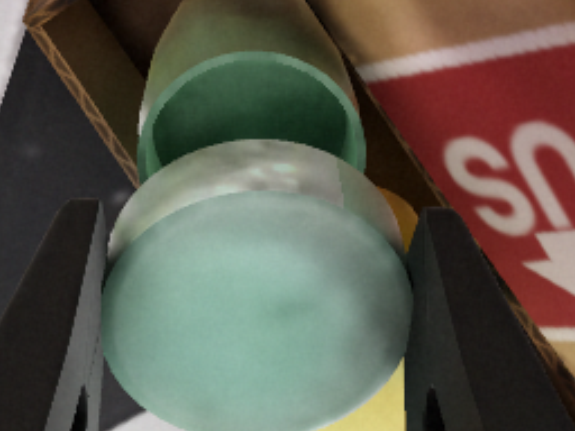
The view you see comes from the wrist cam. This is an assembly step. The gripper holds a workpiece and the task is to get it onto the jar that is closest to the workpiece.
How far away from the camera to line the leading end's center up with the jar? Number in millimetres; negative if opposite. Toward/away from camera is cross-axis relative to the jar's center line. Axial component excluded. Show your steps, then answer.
Leading end at (256, 265), jar at (252, 159)
Gap along the axis ≈ 8.4 mm
Pushed straight on, it lands at (254, 225)
Its miss has a component of 65.8 px away from the camera
Scale that way ≈ 8.24 px/mm
Offset = 65.8 / 8.24 = 8.0 mm
So: -8.0
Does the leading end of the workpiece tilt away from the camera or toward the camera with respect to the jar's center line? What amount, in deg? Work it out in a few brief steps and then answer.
If it were straight, the workpiece would be seen about 30° from end-on
It's seen about 38° from end-on
Its tail end leans 38 - 30 = 8° away from the camera, so its leading end points toward the camera
So: toward, 8°
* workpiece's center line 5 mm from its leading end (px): (257, 297)
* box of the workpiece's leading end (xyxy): [108, 137, 402, 378]
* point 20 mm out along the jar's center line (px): (259, 252)
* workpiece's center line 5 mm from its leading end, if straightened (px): (258, 291)
